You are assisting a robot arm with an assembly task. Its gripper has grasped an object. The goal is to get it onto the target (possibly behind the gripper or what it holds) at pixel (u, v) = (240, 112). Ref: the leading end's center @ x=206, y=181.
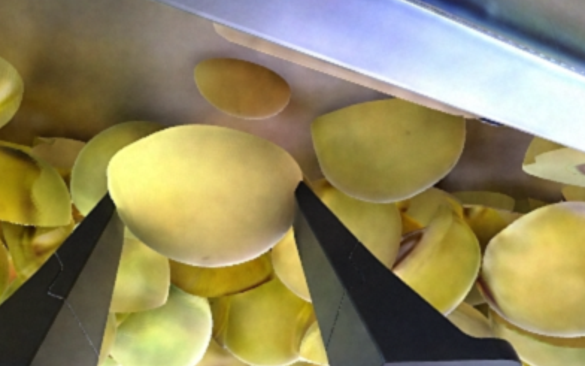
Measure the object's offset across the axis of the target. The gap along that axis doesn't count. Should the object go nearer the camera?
No
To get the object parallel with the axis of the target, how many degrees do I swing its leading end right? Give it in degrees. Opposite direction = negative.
8
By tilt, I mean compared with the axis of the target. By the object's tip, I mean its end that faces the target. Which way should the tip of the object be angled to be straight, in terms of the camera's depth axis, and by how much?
Toward the camera, 13°
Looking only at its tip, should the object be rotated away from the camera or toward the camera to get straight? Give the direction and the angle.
Toward the camera, 13°
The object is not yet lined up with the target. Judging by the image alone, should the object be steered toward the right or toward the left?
Toward the right
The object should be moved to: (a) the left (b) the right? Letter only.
b
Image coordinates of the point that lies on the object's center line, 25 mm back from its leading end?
x=210, y=247
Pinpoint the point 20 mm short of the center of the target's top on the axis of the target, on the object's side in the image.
x=237, y=160
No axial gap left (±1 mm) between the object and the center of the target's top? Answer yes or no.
no
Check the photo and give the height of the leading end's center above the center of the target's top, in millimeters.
30.2 mm
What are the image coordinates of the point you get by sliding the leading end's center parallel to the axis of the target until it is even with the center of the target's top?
x=213, y=106
